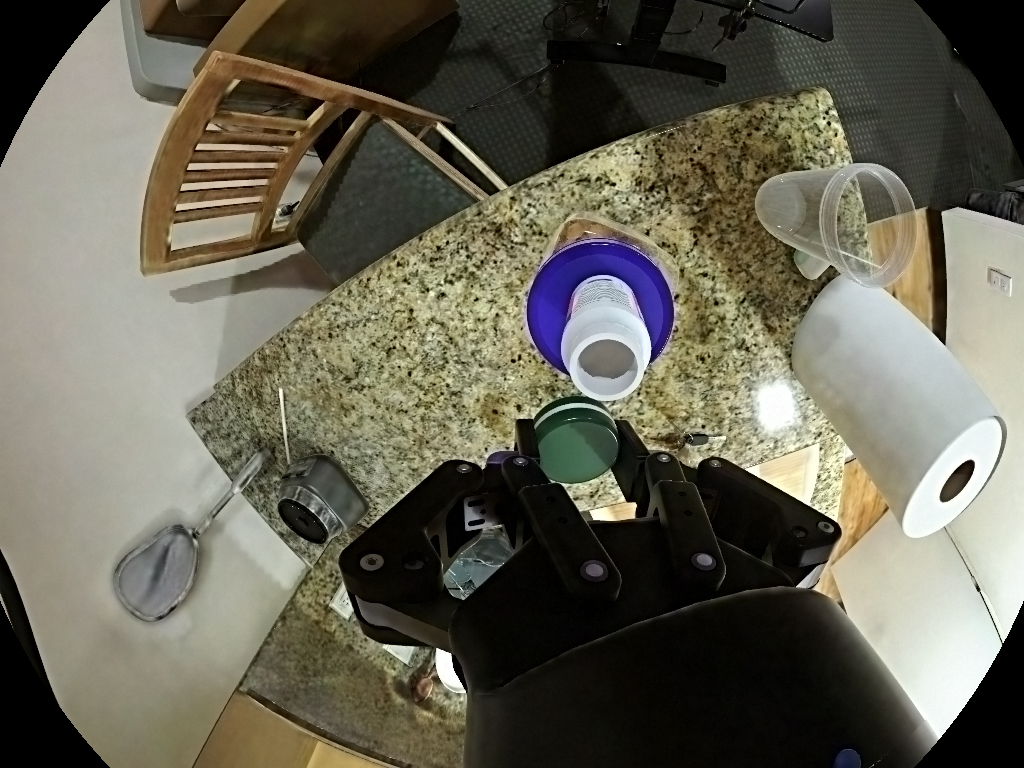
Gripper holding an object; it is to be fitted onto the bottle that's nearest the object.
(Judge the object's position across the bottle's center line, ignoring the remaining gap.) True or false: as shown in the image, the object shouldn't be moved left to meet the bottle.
True
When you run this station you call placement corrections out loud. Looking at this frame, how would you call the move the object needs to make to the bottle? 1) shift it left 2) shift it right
2
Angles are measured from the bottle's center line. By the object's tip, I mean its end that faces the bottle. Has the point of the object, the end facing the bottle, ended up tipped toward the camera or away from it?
Toward the camera
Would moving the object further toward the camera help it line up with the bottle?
Yes
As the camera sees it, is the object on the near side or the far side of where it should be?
the far side
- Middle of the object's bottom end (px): (572, 431)
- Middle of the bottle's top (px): (607, 368)
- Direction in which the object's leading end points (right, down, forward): [0.00, -0.53, 0.85]
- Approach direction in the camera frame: [0.20, -0.48, 0.86]
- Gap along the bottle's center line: 33 mm
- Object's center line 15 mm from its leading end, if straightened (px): (569, 452)
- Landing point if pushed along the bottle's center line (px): (576, 395)
